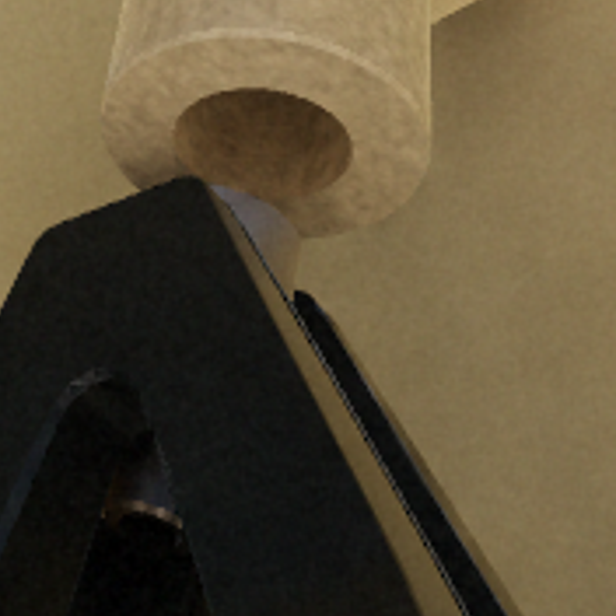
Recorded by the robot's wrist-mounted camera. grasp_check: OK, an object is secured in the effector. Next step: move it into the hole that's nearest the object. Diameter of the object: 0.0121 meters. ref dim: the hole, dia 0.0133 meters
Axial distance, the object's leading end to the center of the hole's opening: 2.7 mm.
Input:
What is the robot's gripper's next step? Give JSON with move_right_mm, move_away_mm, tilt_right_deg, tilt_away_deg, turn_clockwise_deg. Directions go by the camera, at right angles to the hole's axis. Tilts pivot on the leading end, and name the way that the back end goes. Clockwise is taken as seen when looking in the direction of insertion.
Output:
{"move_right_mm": 2.0, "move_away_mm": -6.6, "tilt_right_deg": 6, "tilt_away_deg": -2, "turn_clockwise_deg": 0}
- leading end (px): (225, 223)
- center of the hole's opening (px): (261, 145)
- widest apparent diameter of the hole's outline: 182 px
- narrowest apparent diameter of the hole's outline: 108 px
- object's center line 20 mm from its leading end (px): (160, 480)
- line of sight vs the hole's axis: 52.8°
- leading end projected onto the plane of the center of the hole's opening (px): (228, 193)
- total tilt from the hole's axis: 6.6°
